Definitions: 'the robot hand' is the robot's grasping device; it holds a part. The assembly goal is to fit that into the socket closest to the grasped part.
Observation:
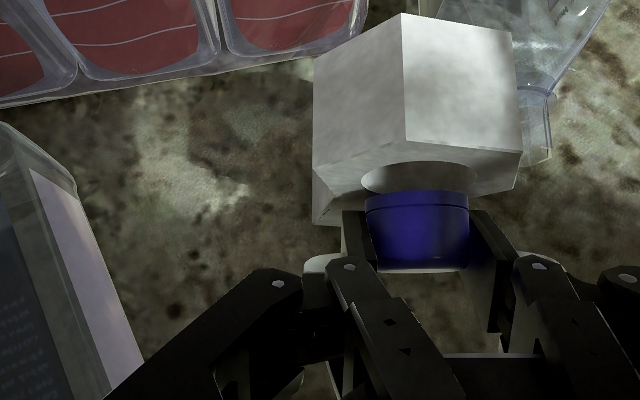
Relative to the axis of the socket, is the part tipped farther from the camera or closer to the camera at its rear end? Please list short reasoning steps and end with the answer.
If it were straight, the part would be seen about 74° from end-on
It's seen about 79° from end-on
Its rear end leans 79 - 74 = 5° farther from the camera, so its leading end points closer to the camera
Final answer: farther

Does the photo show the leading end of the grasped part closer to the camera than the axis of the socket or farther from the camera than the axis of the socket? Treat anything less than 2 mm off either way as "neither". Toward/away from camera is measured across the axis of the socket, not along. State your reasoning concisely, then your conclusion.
Leading end at (415, 200), socket at (418, 180)
Gap along the axis ≈ 3.1 mm
Pushed straight in, it lands at (414, 191)
Its miss has a component of 10.4 px farther from the camera
Scale that way ≈ 0.98 px/mm
Offset = 10.4 / 0.98 = 10.6 mm
Final answer: farther

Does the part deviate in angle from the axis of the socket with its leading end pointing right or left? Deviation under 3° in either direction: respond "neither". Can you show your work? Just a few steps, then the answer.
Leading end at (415, 200)
20 mm back along its center line: (418, 264)
If it were straight, that would be at (418, 264)
The difference has a component of 0.1 px right
At about 3.35 px/mm, that's 0.1 / 3.35 = 0.0 mm
Its rear end leans asin(0.0 / 20) = 0° that way
Final answer: neither

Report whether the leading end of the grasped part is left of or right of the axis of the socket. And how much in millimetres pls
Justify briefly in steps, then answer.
Leading end at (415, 200), socket at (418, 180)
Gap along the axis ≈ 3.1 mm
Pushed straight in, it lands at (414, 191)
Its miss has a component of 3.5 px left
Scale that way ≈ 3.34 px/mm
Offset = 3.5 / 3.34 = 1.0 mm
Final answer: left, 1.0 mm
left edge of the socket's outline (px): (361, 183)
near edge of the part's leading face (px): (414, 190)
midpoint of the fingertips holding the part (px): (411, 234)
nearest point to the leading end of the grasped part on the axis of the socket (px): (418, 190)
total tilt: 5°
